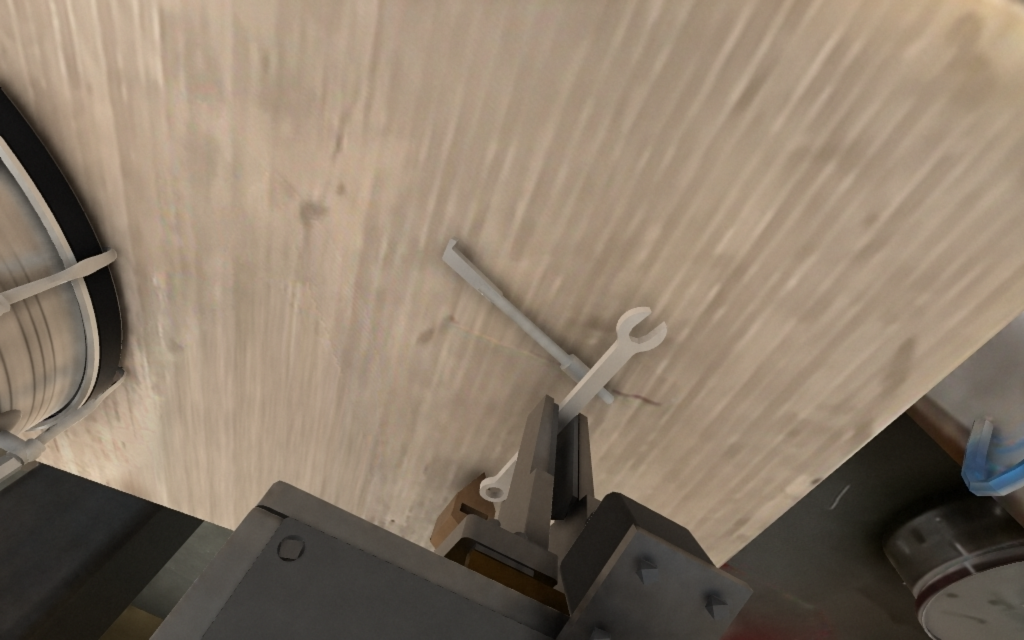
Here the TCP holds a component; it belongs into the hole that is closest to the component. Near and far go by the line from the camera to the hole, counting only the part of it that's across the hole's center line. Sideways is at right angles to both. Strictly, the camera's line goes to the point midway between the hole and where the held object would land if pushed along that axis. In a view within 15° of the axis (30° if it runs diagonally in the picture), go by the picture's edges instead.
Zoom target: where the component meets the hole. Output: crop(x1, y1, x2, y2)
crop(410, 440, 530, 560)
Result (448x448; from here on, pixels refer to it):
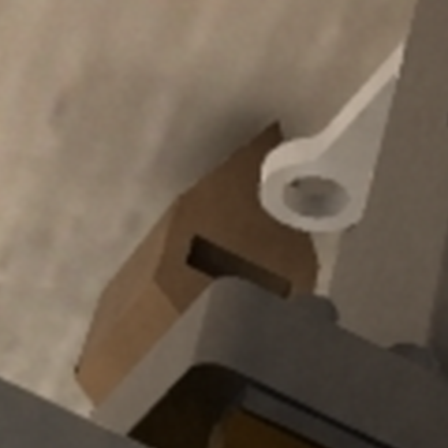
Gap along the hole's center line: 19.6 mm
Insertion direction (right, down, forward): [-0.48, 0.73, 0.48]
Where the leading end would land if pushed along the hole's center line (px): (227, 285)
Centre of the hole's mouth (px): (239, 273)

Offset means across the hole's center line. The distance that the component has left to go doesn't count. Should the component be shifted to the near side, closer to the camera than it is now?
No

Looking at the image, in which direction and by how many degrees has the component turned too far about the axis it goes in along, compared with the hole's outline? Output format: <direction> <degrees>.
counterclockwise 6

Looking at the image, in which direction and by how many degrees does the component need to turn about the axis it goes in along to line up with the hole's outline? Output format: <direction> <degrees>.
clockwise 6
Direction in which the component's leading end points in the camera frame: [-0.49, 0.72, 0.49]
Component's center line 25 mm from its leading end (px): (381, 113)
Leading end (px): (290, 213)
